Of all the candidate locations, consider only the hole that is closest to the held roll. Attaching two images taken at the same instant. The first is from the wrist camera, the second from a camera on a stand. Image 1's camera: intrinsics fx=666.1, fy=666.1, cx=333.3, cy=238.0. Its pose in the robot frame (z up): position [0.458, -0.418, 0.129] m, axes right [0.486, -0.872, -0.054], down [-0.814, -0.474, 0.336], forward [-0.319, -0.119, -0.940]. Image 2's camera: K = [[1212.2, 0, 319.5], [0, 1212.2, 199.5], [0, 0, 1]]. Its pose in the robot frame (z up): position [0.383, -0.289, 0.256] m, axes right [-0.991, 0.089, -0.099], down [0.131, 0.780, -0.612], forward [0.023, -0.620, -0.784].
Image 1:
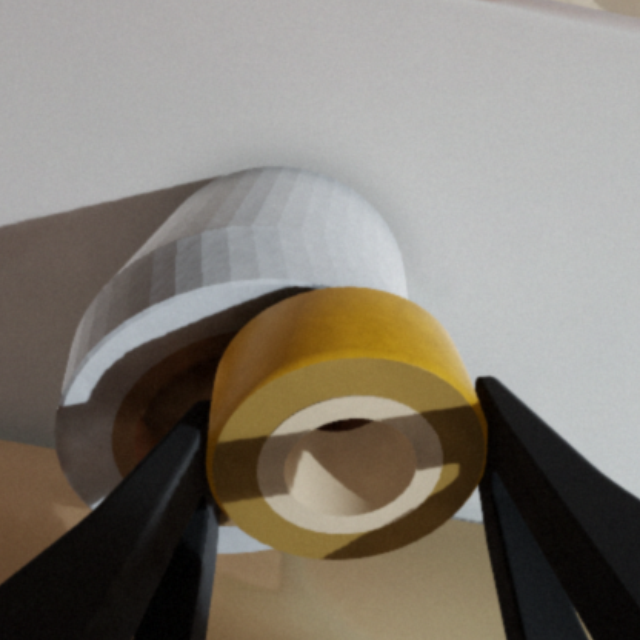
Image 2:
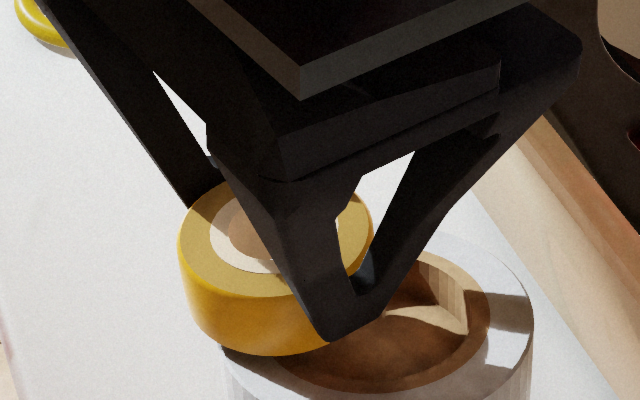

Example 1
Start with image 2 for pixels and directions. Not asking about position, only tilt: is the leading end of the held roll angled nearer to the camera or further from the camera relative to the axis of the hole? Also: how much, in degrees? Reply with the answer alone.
further, 7°
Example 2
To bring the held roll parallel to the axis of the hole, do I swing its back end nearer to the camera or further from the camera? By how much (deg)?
further, 7°
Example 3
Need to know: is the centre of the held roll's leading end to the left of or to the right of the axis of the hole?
left
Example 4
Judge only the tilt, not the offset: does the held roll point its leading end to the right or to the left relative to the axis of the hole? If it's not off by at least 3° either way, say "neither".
neither
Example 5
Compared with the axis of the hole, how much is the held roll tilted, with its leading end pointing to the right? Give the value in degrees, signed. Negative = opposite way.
1
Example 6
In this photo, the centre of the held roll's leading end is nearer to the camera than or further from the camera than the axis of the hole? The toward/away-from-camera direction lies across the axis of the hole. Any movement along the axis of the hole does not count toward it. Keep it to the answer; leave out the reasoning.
further
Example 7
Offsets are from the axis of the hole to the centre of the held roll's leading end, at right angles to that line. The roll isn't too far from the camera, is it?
Yes, it is.
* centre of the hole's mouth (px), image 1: (256, 437)
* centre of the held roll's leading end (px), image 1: (339, 388)
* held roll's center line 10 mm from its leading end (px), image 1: (345, 428)
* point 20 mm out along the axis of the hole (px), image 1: (266, 530)
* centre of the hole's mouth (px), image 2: (373, 313)
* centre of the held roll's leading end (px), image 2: (281, 288)
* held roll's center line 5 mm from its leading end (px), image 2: (279, 272)
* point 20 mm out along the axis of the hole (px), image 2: (370, 241)
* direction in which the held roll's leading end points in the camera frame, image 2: [0.07, 0.75, 0.66]
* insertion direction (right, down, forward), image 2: [0.06, 0.83, 0.56]
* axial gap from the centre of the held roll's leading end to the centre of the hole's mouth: 5.1 mm
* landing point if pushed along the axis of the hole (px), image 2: (283, 305)
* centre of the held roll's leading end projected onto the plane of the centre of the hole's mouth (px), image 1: (333, 368)
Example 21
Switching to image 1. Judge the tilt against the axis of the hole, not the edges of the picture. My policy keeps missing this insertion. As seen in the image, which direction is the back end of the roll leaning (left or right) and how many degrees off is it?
Left, 5 degrees
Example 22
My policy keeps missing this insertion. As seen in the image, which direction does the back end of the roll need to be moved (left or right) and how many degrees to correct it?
Right, 5 degrees
